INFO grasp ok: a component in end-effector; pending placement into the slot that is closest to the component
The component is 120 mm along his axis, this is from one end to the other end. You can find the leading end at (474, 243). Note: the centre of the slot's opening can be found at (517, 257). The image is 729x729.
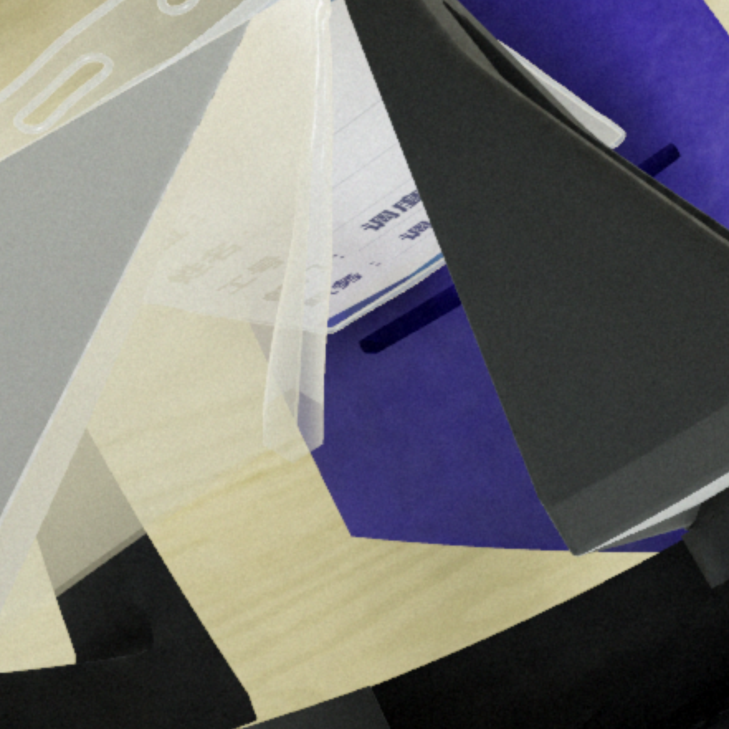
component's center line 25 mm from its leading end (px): (416, 223)
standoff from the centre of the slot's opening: 8.2 mm
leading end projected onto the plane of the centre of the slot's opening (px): (486, 246)

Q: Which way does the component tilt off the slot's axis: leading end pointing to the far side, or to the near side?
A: near side

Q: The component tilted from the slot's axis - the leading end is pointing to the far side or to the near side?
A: near side

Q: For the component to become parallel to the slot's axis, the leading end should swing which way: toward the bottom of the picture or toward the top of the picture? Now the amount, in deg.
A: 1° up

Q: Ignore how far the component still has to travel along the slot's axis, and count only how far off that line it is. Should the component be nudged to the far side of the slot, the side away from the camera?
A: No

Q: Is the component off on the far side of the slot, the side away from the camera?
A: Yes
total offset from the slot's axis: 7.1 mm
